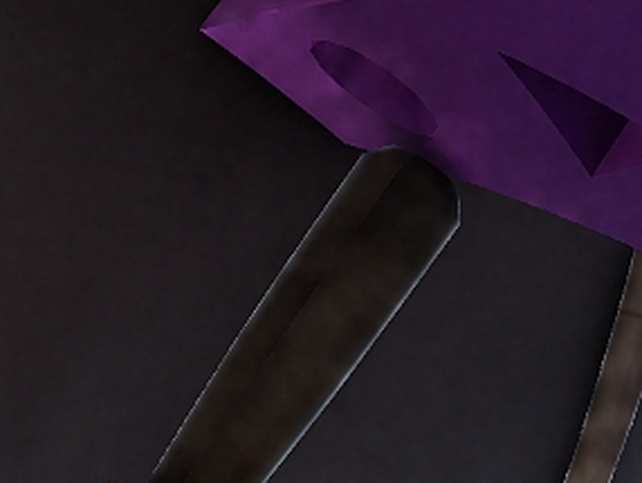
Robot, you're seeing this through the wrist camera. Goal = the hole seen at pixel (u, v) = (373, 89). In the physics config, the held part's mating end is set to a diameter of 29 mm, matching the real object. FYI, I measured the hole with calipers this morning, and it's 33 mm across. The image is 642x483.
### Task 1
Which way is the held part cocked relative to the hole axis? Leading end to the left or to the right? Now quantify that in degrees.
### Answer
1° left

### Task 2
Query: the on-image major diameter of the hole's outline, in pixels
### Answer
154

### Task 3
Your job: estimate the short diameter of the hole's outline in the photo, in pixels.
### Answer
41

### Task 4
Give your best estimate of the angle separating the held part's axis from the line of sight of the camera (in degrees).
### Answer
77

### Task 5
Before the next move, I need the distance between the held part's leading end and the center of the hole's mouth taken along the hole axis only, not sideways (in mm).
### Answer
4

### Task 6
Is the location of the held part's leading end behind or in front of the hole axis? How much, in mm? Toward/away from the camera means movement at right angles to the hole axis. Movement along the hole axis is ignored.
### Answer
19 mm behind

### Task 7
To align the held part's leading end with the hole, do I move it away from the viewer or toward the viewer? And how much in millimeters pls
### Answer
19 mm toward

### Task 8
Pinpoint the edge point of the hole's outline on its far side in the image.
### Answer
(366, 106)

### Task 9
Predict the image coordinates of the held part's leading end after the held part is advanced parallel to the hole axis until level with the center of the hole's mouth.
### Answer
(432, 158)

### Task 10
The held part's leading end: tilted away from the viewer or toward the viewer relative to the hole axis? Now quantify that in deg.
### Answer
0°

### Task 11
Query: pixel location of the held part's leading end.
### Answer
(424, 169)
